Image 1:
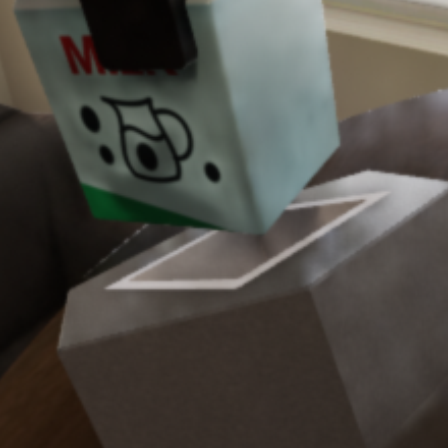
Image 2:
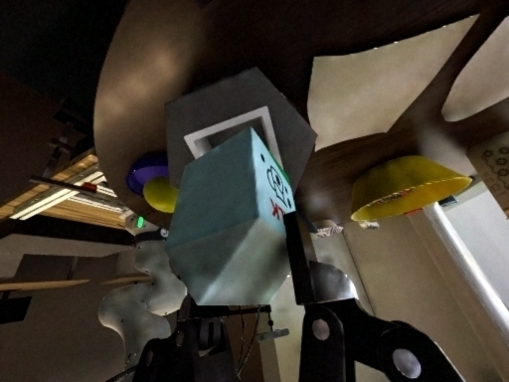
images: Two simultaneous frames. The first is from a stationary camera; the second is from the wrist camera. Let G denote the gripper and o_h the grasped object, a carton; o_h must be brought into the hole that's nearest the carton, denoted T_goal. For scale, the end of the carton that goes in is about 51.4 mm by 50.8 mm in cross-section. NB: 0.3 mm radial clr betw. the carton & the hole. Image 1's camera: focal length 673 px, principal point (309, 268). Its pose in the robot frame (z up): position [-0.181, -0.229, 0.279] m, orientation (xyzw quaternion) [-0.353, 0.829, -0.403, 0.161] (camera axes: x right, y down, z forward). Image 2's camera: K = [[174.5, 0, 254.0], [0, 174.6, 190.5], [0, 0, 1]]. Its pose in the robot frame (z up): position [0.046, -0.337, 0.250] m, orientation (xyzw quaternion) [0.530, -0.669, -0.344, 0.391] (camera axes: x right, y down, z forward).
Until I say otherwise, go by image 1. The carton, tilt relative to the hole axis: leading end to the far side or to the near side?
far side
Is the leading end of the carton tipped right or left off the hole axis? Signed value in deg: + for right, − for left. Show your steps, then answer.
Leading end at (223, 182)
30 mm back along its center line: (196, 75)
If it were straight, that would be at (182, 74)
The difference has a component of 12.7 px right
At about 3.93 px/mm, that's 12.7 / 3.93 = 3.2 mm
Its back end leans asin(3.2 / 30) = 6° that way, so its leading end points left
Answer: -6
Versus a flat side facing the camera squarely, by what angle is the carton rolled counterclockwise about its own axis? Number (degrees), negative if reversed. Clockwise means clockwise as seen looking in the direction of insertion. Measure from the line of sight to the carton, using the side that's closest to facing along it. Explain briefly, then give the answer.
Across its leading end, its midline runs from (147, 176) to (307, 188)
Square to the camera, that would run from (130, 203) to (312, 161)
So it's rolled about 35° clockwise
Answer: -35
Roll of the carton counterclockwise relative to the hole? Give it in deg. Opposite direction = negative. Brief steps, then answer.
Across its leading end, its midline runs from (147, 176) to (307, 188)
Matched to the hole, that would run from (161, 166) to (294, 200)
So it's rolled about 15° counterclockwise
Answer: 15
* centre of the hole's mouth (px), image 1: (245, 240)
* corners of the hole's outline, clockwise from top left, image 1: (124, 282), (249, 214), (369, 198), (239, 279)
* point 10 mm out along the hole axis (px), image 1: (232, 207)
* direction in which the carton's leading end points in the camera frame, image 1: [0.15, 0.81, 0.57]
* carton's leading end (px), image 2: (240, 171)
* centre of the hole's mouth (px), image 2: (239, 161)
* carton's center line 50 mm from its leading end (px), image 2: (241, 243)
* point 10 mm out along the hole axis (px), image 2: (239, 167)
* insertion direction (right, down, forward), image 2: [-0.08, -0.56, 0.83]
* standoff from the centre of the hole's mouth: 17.4 mm
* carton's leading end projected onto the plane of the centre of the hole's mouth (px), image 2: (240, 160)
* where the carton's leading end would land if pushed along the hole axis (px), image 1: (245, 240)
